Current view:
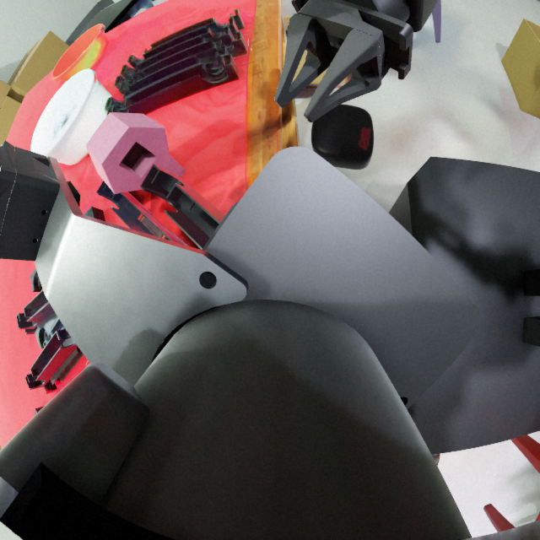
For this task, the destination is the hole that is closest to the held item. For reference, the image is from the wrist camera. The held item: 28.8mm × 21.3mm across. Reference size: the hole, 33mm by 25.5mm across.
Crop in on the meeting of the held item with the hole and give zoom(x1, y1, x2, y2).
zoom(80, 100, 250, 270)
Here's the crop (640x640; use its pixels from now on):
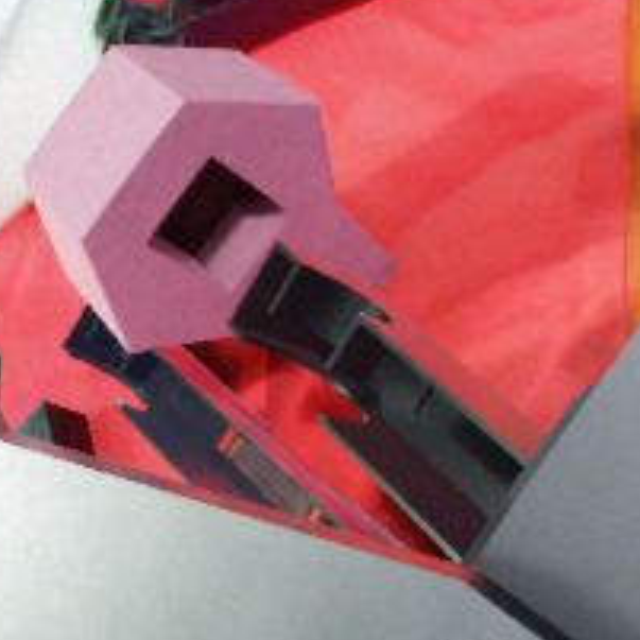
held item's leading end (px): [296, 301]
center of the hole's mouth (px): [220, 227]
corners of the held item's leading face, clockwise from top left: [275, 240], [363, 280], [316, 356], [225, 325]
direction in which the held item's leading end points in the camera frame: [-0.71, -0.63, 0.32]
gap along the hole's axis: 35.8 mm
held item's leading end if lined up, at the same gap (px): [293, 293]
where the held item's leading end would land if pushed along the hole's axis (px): [223, 234]
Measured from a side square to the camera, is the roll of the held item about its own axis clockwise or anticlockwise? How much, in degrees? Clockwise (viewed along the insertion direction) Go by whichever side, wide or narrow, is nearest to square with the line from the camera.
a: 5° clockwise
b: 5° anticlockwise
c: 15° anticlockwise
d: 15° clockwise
c
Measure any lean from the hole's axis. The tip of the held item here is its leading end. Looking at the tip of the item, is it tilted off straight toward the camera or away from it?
Away
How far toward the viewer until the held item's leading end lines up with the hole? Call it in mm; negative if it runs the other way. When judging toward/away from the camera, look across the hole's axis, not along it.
2.4
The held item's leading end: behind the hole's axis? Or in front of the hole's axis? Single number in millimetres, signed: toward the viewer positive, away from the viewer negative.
-2.4
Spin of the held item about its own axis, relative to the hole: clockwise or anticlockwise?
anticlockwise
